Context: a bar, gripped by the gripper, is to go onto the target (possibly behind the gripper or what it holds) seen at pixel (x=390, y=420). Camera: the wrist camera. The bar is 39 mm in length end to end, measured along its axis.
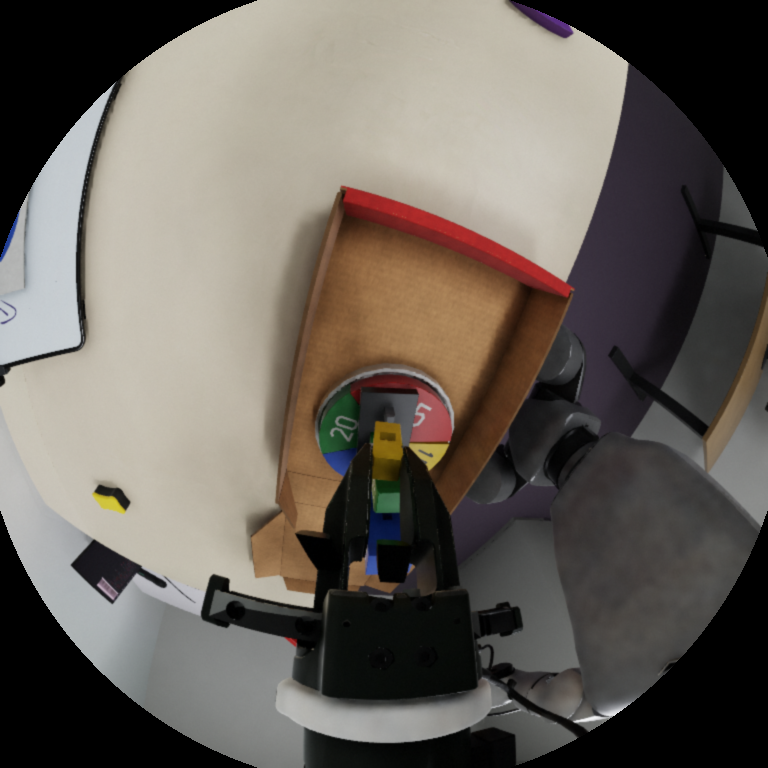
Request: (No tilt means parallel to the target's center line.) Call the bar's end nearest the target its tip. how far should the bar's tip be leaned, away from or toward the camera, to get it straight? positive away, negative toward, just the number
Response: -13°
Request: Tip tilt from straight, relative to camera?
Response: 13° away from the camera.
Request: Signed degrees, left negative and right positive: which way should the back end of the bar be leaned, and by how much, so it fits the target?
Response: +4°
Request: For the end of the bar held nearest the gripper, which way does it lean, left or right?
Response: left
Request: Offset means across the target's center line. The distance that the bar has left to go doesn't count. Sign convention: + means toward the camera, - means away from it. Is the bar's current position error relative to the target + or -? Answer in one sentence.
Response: The error is +.
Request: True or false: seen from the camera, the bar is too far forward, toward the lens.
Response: True
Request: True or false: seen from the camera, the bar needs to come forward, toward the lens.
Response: False
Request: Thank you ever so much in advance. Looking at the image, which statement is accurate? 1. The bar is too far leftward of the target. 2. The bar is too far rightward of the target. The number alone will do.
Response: 1
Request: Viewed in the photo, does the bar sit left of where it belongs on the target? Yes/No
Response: Yes
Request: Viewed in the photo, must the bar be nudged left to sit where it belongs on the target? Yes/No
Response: No
